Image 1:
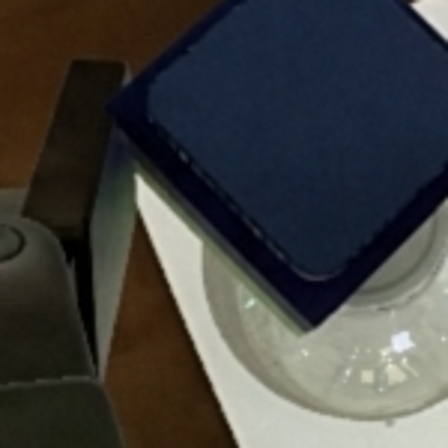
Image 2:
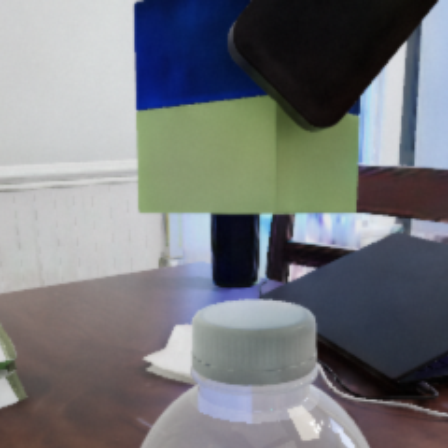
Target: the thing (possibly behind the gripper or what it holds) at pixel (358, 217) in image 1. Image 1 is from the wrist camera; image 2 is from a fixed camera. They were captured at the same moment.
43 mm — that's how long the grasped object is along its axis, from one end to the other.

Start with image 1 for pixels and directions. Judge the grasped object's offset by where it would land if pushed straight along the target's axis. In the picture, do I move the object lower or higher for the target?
Move it lower in the picture.
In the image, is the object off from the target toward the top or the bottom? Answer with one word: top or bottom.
top
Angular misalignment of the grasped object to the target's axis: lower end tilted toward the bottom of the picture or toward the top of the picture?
Up
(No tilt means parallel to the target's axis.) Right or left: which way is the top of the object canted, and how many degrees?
Right, 7 degrees
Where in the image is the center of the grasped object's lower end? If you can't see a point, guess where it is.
(298, 174)
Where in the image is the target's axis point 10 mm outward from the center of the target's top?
(356, 205)
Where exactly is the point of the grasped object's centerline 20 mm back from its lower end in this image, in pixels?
(306, 146)
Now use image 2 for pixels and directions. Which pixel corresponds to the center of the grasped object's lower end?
(249, 213)
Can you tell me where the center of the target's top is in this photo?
(253, 313)
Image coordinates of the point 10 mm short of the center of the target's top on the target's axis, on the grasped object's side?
(253, 269)
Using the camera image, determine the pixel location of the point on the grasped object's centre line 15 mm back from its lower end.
(250, 135)
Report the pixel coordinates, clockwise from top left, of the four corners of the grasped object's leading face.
(137, 213), (231, 212), (357, 213), (275, 214)
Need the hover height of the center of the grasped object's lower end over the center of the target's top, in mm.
23.2
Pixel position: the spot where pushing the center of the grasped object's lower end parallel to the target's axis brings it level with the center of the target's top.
(250, 323)
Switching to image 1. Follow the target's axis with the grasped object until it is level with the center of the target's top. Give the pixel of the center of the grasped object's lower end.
(309, 204)
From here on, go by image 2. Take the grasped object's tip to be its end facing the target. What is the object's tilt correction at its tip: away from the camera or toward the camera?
The tip needs 7° away from the camera.
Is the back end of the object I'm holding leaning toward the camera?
No.
